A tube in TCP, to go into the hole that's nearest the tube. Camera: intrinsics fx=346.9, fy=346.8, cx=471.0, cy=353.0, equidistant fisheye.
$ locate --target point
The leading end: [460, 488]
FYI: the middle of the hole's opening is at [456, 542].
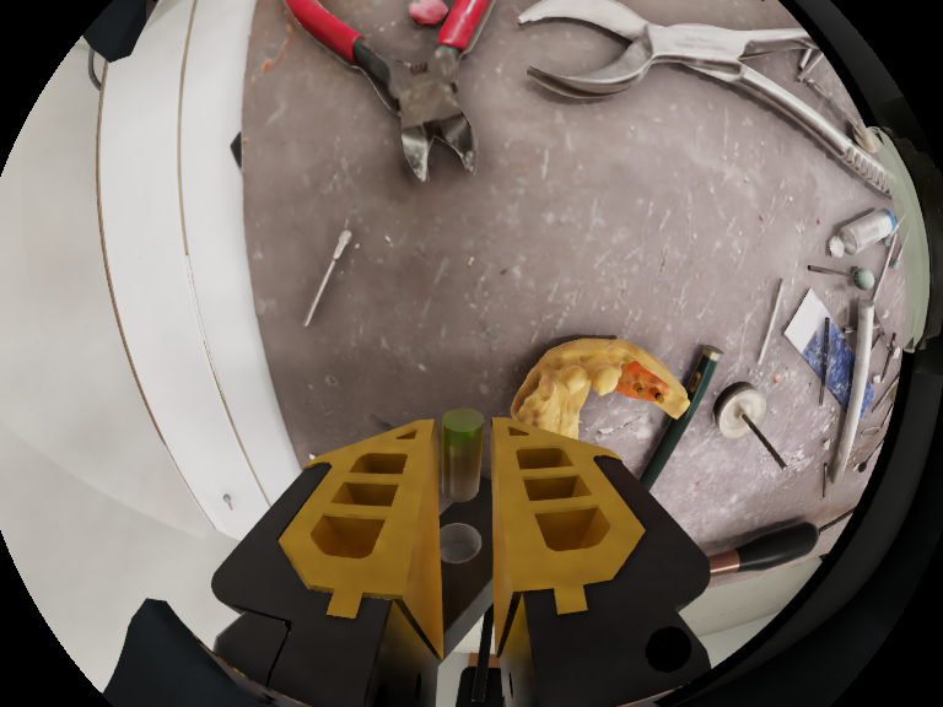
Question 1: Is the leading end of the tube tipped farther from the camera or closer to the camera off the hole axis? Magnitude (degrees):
1° closer

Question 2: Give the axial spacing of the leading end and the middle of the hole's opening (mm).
23

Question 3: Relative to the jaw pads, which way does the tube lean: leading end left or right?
Left

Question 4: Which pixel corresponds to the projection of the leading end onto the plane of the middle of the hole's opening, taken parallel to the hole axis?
[459, 532]

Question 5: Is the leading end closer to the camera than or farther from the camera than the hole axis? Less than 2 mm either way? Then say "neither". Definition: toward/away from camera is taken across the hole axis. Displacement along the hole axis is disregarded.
Farther

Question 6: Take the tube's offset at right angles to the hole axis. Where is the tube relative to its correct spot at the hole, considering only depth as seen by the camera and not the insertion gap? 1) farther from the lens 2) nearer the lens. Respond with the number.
1

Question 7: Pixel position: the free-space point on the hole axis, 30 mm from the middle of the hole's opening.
[457, 484]

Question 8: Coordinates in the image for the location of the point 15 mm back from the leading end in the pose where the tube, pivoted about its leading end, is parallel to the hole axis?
[461, 452]

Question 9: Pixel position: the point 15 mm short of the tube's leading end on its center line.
[461, 452]

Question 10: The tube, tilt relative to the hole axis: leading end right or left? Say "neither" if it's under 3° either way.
neither
